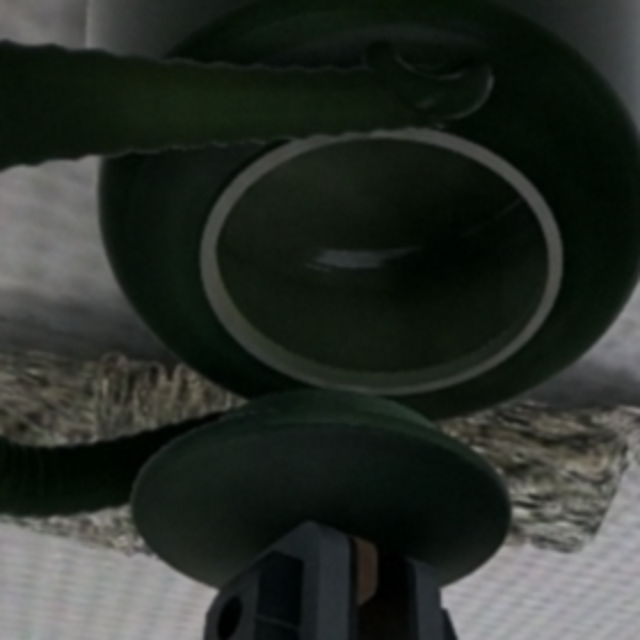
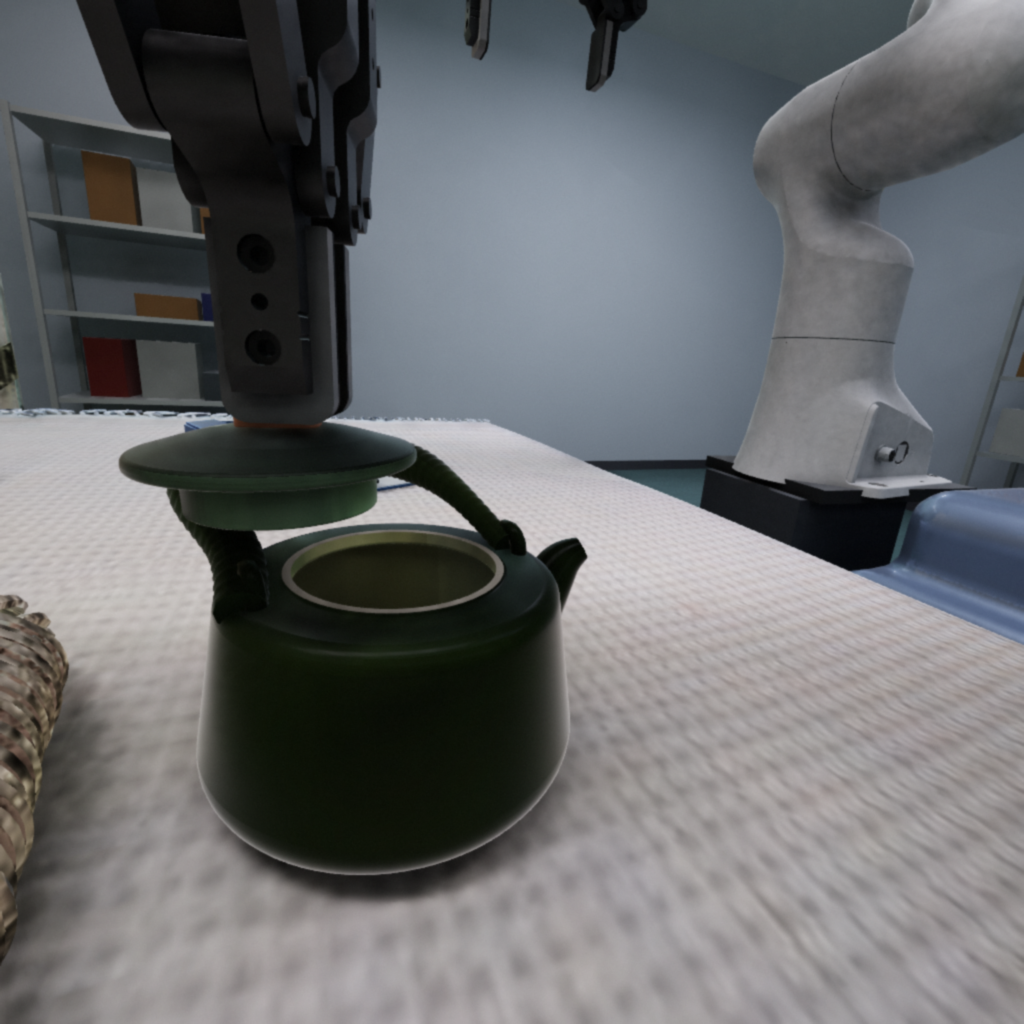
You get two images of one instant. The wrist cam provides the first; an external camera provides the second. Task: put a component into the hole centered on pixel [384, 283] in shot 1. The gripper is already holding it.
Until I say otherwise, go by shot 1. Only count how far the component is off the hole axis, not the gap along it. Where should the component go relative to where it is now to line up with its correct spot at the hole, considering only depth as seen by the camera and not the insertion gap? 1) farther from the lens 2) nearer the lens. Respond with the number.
2
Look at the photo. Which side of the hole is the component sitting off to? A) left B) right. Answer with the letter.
A
